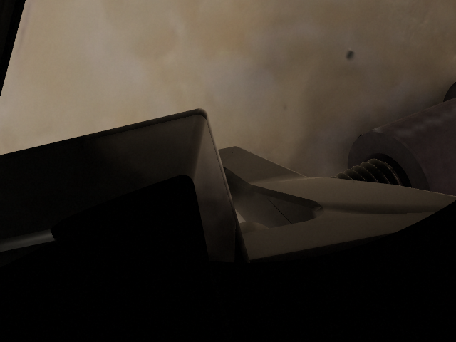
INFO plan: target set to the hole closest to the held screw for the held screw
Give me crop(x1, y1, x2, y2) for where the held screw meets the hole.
crop(246, 80, 456, 290)
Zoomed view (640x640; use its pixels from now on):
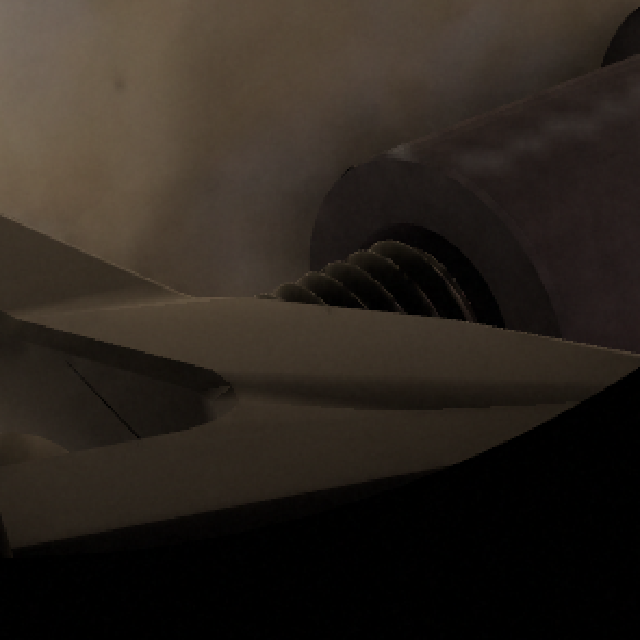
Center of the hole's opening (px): [427, 327]
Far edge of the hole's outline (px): [367, 353]
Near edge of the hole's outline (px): [494, 297]
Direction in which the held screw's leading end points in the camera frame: [0.91, -0.38, 0.15]
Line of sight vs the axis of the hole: 52°
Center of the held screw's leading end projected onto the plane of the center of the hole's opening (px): [509, 287]
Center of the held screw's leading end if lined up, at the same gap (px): [361, 356]
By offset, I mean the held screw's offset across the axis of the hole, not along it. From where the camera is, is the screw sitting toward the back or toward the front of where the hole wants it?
front
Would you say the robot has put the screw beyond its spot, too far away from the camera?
No
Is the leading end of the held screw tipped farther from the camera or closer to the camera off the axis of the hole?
Closer
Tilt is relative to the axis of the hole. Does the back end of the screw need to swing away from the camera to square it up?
No
